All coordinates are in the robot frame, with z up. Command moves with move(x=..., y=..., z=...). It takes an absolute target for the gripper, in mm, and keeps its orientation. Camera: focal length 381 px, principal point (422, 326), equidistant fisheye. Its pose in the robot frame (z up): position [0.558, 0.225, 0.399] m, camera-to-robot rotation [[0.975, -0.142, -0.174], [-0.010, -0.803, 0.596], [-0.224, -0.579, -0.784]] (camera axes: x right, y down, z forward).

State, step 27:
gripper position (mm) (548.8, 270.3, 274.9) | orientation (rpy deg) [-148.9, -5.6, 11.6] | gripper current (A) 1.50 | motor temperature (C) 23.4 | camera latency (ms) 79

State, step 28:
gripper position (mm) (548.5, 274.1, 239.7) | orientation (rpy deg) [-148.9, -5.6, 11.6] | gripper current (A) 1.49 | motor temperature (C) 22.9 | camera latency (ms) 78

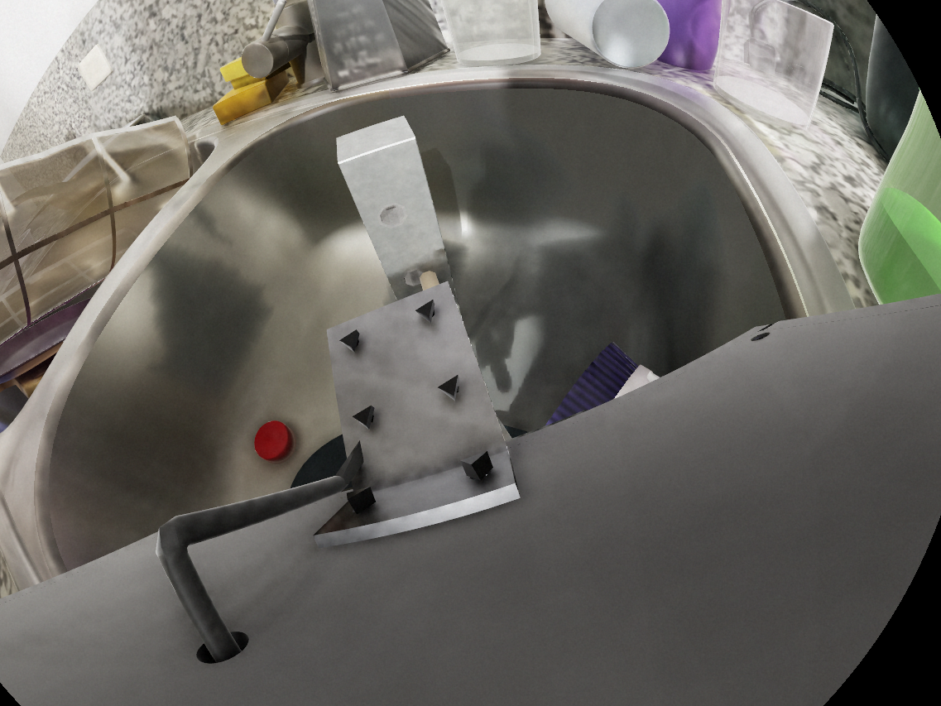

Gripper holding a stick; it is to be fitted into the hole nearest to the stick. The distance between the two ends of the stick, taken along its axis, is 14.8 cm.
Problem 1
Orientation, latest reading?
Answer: [-148.9, -5.6, 11.6]
